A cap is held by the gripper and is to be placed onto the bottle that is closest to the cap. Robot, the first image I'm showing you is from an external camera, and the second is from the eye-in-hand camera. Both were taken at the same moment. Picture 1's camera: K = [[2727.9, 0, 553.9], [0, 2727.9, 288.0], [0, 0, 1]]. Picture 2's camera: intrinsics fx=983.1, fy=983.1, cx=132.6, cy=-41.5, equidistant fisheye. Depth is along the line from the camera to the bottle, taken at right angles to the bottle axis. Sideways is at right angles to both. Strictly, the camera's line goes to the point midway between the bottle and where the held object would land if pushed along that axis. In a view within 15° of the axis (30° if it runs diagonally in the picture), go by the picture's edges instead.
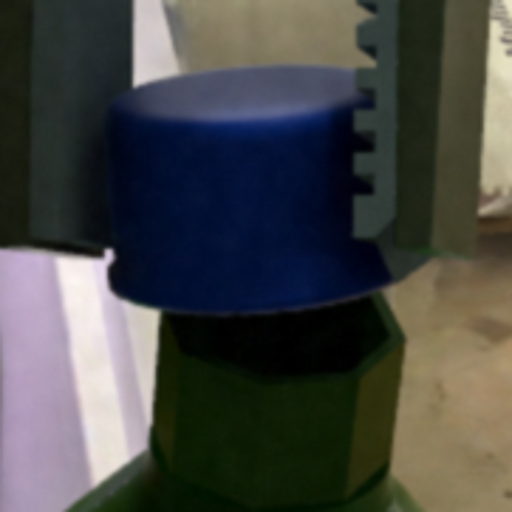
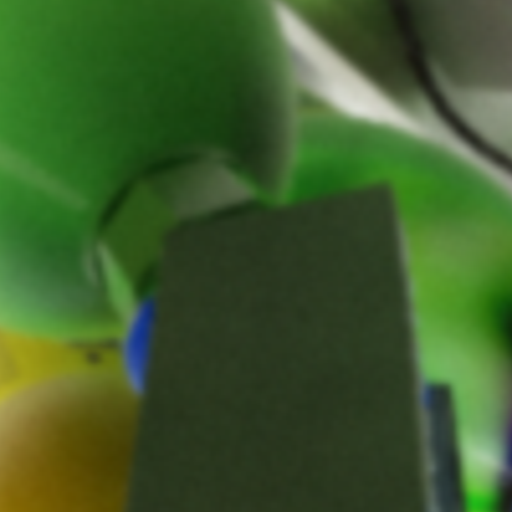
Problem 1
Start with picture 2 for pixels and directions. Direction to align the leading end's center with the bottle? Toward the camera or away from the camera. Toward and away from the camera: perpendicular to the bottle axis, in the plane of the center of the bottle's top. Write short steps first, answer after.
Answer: Picture 2: leading end at (255, 329), bottle at (230, 294)
Picture 1: leading end at (264, 269), bottle at (283, 319)
Let g be the gap along the axis, d the offset away from picture 2's camera, and s the offset to the right in picture 2
s ≈ -0.6 mm
In picture 2 it looks 5.2 mm out along the axis: 0.6 g + 0.8 d = 5.2
In picture 1 it looks 4.9 mm out along the axis: 0.85 g - 0.52 s = 4.9
Solving: g = 5.4 mm, d = 2.5 mm
=> Toward
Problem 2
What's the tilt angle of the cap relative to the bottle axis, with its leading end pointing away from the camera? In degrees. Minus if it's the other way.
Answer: -10
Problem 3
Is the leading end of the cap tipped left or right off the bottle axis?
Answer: Right
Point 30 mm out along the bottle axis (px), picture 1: (310, 57)
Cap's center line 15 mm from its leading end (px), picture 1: (252, 125)
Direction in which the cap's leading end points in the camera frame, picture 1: [0.05, 0.96, 0.28]
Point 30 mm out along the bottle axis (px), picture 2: (351, 426)
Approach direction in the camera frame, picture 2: [-0.31, -0.15, 0.94]
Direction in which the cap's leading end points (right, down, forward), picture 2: [-0.21, -0.43, 0.88]
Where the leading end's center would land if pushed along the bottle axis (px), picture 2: (236, 309)
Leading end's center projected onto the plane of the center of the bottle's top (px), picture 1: (259, 314)
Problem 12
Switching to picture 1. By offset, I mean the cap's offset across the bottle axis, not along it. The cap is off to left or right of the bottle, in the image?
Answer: Left
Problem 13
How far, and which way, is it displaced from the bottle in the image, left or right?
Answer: 2.4 mm left
